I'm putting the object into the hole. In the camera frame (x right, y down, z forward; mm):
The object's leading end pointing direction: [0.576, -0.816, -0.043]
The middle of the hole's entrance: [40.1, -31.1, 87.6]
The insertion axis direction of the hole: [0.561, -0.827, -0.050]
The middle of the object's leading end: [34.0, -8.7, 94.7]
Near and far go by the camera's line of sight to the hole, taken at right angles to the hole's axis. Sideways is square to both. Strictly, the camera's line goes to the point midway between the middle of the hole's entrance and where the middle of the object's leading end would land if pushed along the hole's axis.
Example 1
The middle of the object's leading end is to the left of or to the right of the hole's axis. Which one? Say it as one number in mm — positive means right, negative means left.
6.2

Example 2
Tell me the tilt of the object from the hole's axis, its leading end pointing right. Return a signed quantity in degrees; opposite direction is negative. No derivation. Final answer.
1

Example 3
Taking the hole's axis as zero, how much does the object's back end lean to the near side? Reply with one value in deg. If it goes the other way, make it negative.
1

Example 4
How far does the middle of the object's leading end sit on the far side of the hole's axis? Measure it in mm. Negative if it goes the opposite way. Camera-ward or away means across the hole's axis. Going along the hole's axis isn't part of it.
7.4
